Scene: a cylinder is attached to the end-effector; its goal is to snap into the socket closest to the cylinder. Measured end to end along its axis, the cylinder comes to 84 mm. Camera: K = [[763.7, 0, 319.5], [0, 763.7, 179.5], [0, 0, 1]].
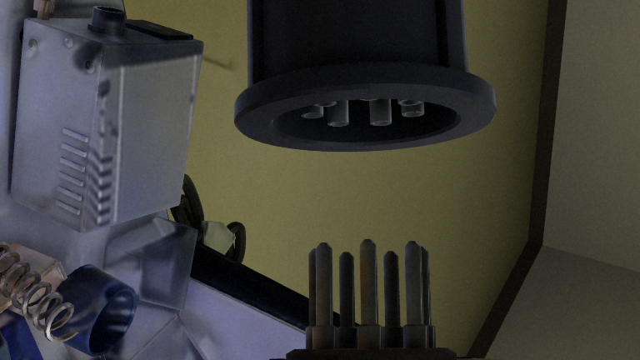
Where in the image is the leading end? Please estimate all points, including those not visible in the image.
[368, 246]
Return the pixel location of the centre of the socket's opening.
[364, 124]
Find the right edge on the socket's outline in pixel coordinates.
[457, 121]
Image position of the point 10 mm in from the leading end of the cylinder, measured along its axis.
[370, 337]
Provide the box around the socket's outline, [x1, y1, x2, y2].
[273, 99, 457, 144]
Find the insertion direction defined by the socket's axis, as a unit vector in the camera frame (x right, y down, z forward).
[-0.02, -0.99, 0.17]
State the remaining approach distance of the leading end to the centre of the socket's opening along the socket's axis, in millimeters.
14 mm
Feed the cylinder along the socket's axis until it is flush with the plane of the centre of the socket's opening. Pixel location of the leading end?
[364, 124]
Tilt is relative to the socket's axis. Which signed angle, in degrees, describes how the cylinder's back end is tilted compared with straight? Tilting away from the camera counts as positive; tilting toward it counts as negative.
-2°
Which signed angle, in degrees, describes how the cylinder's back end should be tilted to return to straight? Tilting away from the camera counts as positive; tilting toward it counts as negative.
+2°
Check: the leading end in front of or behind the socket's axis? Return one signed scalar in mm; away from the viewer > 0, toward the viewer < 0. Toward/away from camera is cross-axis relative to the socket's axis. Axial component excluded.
0
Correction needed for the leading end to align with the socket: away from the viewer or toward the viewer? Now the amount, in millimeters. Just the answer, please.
0 mm
